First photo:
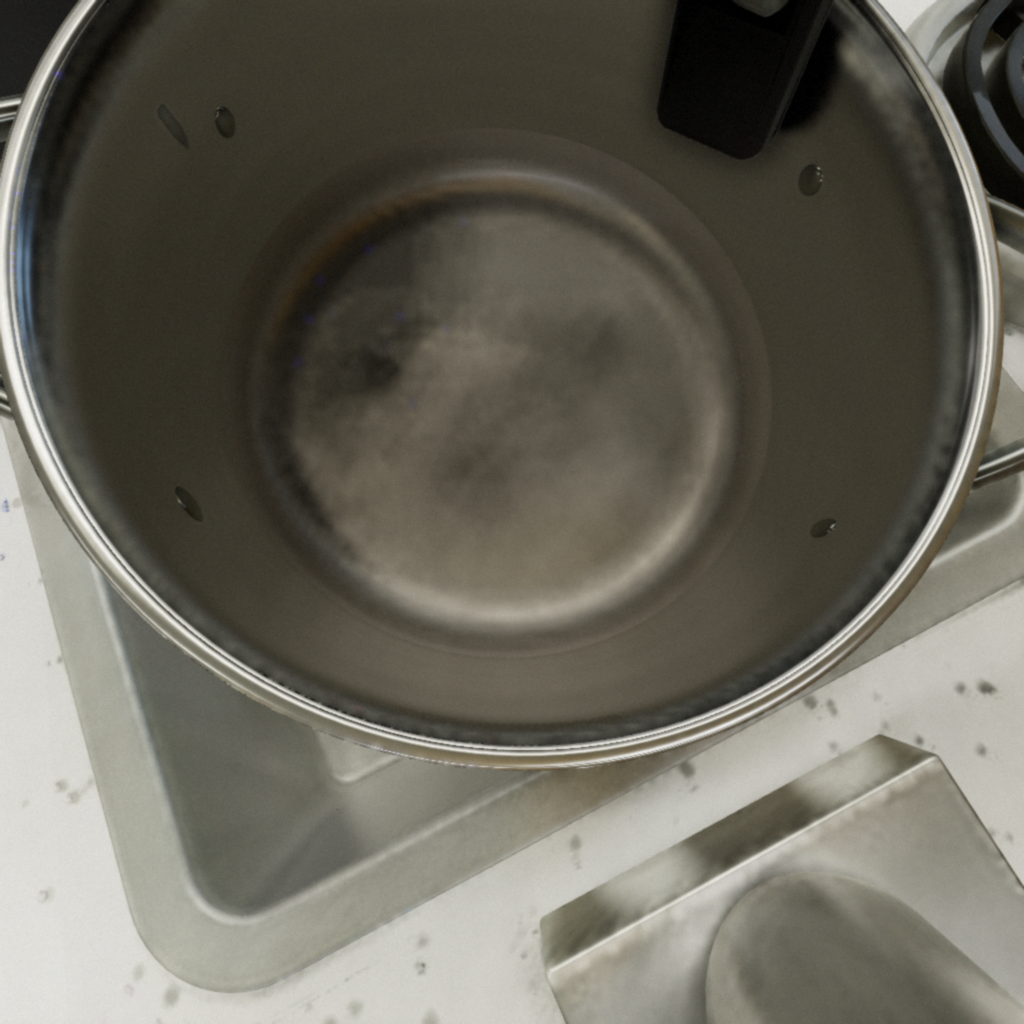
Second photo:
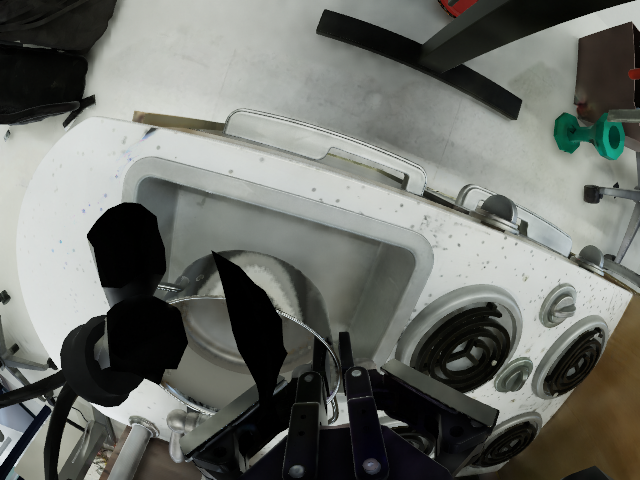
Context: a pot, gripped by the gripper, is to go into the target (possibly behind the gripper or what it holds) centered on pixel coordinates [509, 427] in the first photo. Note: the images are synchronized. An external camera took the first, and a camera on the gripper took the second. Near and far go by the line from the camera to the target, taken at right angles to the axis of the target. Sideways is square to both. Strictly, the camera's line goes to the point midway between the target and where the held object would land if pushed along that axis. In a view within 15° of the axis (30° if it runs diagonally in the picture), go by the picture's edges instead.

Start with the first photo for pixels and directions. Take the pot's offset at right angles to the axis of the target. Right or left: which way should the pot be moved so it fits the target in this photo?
right
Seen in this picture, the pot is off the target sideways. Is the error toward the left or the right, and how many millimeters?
Toward the left, 0.8 mm
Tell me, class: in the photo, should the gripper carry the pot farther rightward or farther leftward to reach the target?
It should carry it farther rightward.
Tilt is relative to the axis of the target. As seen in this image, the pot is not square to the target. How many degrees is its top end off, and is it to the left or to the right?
6 degrees, to the right
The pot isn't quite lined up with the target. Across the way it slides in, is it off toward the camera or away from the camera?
away
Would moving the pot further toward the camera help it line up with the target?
Yes
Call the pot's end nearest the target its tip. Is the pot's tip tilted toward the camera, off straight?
No.
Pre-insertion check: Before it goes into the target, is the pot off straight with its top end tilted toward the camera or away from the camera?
Its top end is tilted 7° toward the camera.
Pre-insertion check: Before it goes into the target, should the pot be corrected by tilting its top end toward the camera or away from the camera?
Its top end should be tilted 7° away from the camera.
